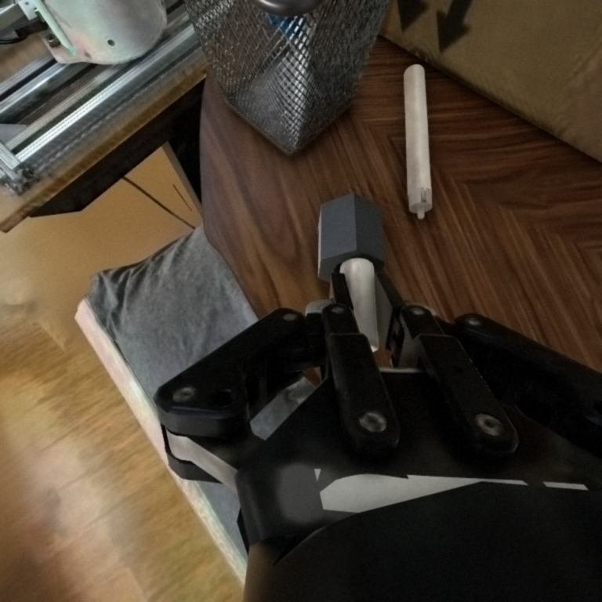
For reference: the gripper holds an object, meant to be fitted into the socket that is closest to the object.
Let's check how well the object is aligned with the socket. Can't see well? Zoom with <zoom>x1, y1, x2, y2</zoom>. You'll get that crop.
<zoom>270, 190, 420, 340</zoom>
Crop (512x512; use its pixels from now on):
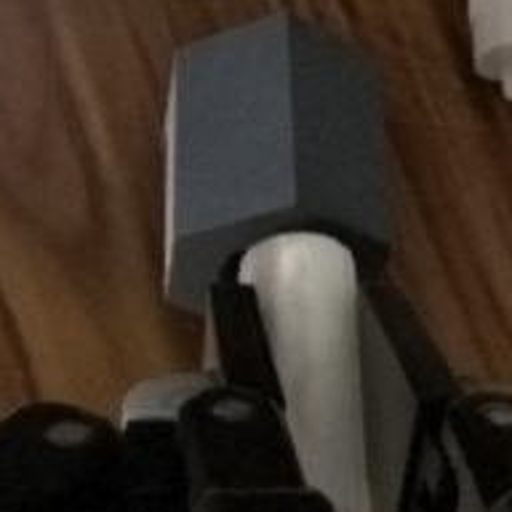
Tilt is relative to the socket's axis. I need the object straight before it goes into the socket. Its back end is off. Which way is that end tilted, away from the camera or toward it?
Away from the camera.
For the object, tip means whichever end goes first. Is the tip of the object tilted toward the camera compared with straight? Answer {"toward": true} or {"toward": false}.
{"toward": true}
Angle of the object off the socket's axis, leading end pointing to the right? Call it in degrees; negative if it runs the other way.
0
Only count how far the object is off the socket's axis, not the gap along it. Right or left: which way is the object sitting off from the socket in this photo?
right
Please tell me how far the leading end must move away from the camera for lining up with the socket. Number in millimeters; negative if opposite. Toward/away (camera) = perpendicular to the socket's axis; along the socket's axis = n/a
8.6
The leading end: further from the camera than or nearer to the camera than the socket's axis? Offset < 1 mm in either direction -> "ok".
Nearer
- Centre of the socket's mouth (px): (274, 276)
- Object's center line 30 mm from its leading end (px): (302, 438)
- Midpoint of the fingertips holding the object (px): (298, 348)
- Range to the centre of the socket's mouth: 18.6 cm
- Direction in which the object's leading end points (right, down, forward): [0.02, -0.92, 0.39]
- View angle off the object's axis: 61°
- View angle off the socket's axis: 58°
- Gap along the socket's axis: 2.2 mm
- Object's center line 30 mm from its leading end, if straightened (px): (302, 432)
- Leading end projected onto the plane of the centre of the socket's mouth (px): (293, 246)
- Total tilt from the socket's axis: 4°
